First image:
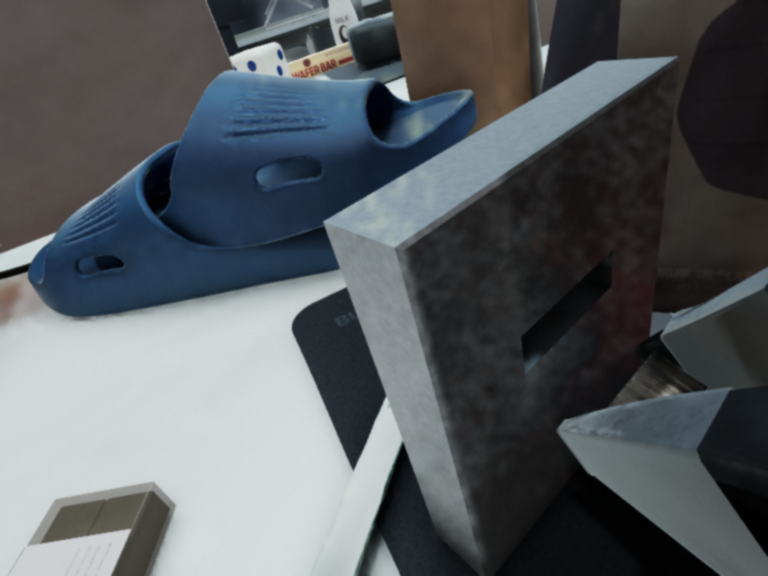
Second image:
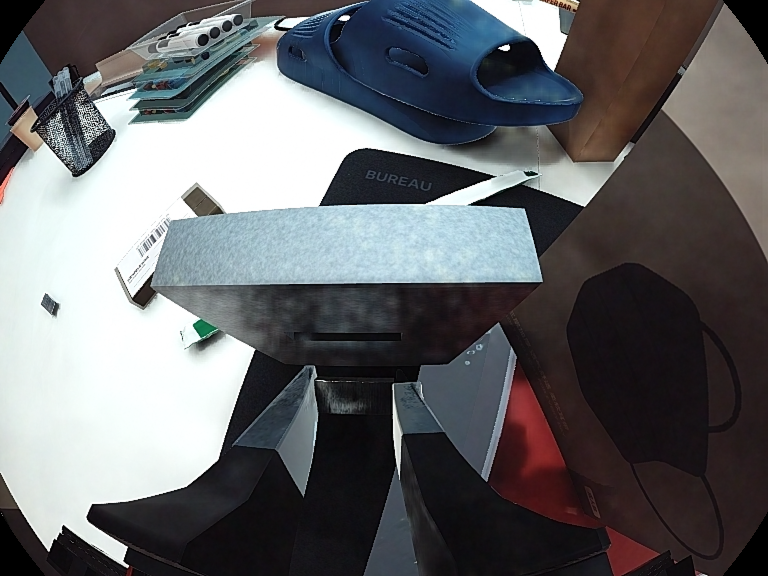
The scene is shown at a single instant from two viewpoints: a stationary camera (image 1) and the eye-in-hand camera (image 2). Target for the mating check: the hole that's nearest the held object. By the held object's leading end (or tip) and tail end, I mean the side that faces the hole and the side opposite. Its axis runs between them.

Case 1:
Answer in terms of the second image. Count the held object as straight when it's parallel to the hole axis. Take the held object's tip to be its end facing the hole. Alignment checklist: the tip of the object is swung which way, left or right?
left
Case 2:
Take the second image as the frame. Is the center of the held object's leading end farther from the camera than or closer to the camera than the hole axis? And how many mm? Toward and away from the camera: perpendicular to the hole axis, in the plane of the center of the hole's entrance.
20.9 mm farther
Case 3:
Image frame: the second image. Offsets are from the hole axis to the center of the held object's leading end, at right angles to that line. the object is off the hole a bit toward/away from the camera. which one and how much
away, 20.9 mm
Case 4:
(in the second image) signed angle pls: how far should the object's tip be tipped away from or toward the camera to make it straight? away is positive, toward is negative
+19°
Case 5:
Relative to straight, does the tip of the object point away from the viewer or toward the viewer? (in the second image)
toward
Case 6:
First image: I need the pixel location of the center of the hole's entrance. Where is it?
(571, 309)
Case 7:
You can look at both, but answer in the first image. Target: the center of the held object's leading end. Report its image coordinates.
(615, 396)
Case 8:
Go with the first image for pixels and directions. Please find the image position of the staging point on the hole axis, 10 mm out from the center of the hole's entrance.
(618, 326)
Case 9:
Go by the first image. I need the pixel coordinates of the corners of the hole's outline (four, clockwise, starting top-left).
(521, 336), (612, 249), (611, 286), (525, 374)
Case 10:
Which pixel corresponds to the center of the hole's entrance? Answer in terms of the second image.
(343, 337)
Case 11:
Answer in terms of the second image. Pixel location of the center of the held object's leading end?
(351, 378)
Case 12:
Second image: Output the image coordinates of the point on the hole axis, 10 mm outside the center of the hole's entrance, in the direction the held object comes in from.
(342, 370)
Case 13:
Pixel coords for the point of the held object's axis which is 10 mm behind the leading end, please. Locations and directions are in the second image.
(352, 405)
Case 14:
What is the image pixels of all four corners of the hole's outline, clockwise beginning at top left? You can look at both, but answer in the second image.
(283, 331), (402, 332), (401, 340), (293, 340)
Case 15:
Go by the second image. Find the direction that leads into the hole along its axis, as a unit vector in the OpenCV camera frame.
[0.00, -0.92, 0.38]
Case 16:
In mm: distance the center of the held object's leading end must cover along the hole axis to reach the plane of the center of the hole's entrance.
10.2 mm
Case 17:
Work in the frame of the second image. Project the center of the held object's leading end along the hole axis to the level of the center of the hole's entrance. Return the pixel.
(352, 350)
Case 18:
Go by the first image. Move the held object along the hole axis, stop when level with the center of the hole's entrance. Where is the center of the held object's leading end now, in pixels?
(572, 376)
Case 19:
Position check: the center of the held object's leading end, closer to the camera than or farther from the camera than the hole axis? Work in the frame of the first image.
farther
